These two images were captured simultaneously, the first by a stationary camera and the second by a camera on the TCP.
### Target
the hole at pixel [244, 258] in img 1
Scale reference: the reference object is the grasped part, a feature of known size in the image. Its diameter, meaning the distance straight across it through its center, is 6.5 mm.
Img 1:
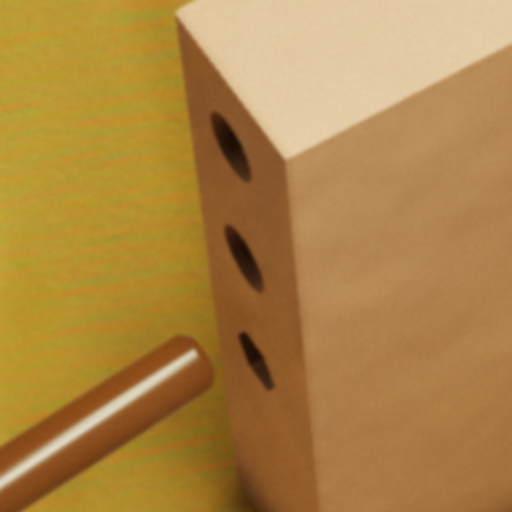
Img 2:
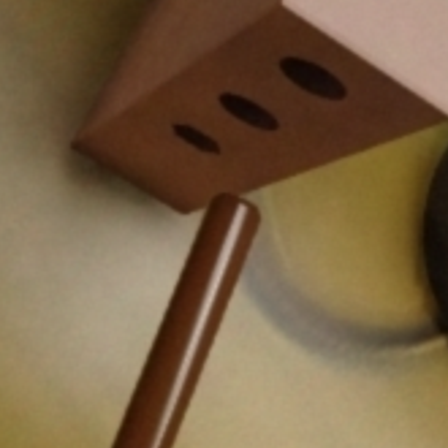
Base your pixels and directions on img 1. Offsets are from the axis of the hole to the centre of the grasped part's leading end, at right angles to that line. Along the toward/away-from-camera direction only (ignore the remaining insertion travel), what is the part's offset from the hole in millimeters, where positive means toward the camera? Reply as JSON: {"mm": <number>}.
{"mm": -1.2}

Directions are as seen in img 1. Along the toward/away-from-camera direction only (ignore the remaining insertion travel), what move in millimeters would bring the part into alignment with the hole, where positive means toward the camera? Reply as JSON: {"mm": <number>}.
{"mm": 1.2}

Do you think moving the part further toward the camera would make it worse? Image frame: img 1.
No

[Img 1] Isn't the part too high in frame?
No

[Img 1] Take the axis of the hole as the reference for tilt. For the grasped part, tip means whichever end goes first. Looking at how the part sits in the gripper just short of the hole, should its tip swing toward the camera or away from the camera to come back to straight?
Its tip should swing 4° toward the camera.

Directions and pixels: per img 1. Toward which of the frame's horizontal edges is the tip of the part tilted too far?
Toward the top edge

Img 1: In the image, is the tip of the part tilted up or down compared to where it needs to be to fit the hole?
up
